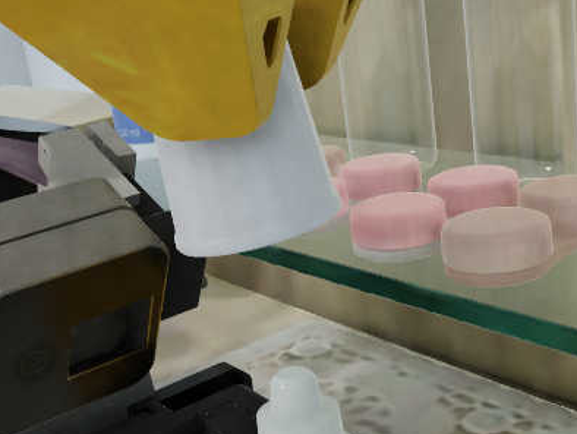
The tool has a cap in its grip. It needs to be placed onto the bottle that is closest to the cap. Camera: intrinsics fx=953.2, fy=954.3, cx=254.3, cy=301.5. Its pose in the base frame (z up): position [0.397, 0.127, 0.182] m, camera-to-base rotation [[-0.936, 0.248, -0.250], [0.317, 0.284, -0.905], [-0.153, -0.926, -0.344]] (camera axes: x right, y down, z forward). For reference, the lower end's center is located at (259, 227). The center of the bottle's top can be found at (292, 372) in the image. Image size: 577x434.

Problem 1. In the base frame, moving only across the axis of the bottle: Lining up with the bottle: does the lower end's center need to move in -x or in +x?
-x

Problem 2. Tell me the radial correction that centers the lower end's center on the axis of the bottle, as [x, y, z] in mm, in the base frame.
[-1.1, 1.3, 0.0]

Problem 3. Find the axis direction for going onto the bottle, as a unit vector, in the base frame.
[0.00, 0.00, -1.00]

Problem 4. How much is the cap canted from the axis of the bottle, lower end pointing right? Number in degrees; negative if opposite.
6

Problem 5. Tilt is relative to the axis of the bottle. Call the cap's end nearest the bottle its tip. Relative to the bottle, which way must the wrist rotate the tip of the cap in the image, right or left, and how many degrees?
Left, 6 degrees

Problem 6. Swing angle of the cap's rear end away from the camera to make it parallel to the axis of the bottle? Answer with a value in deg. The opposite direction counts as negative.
-3

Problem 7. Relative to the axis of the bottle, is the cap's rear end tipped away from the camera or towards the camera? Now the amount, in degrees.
3 deg away

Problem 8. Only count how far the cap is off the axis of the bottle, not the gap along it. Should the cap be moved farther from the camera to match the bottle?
No
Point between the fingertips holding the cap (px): (242, 110)
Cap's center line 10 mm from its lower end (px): (241, 160)
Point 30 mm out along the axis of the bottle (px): (262, 181)
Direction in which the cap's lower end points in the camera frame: [0.26, 0.92, 0.30]
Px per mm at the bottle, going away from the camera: 2.7

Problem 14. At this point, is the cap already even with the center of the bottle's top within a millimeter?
No
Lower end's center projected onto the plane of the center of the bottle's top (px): (282, 371)
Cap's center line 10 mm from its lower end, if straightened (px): (248, 159)
